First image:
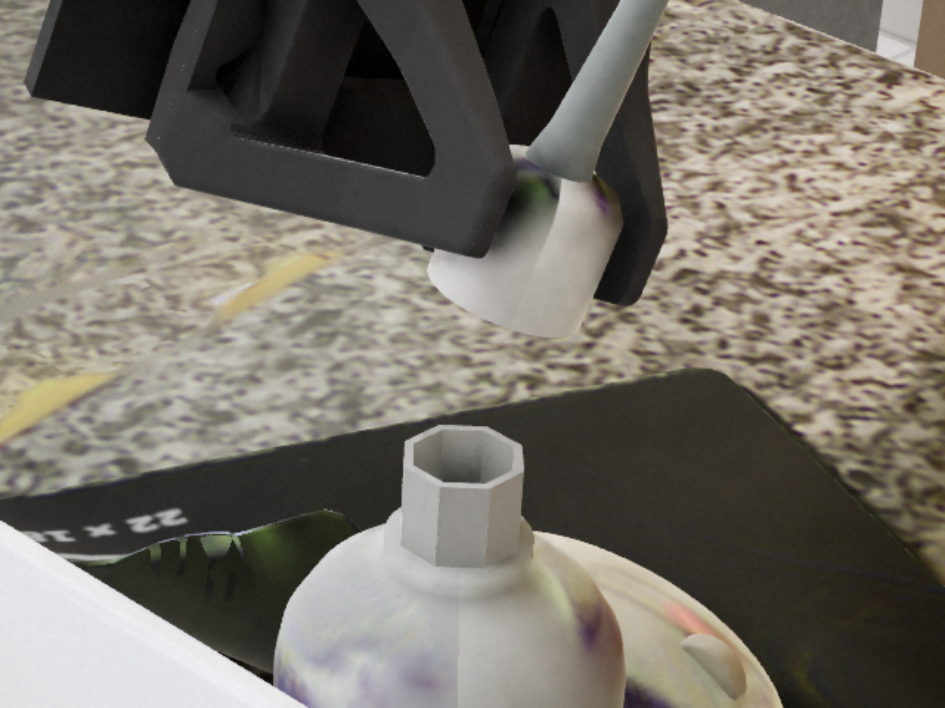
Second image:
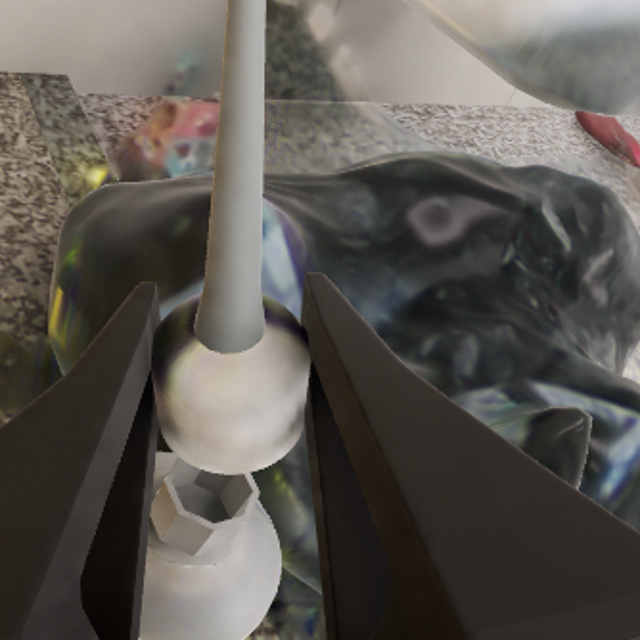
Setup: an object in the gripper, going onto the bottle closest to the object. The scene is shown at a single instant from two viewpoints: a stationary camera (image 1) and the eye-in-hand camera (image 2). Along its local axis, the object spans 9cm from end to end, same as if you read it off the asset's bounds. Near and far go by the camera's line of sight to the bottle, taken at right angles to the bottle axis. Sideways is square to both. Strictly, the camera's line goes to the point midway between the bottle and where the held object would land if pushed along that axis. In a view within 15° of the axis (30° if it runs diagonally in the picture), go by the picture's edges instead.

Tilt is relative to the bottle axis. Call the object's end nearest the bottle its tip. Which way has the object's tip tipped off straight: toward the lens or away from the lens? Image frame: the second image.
Away from the lens, by 9°.
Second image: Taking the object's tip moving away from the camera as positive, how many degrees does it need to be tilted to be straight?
-9°
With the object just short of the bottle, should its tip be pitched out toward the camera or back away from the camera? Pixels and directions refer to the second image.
Out toward the camera
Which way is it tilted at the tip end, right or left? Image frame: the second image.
right
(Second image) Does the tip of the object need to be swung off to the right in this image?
No.
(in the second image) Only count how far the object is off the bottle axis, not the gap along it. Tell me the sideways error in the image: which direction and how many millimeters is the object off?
Left, 4.5 mm
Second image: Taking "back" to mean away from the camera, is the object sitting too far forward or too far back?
too far forward
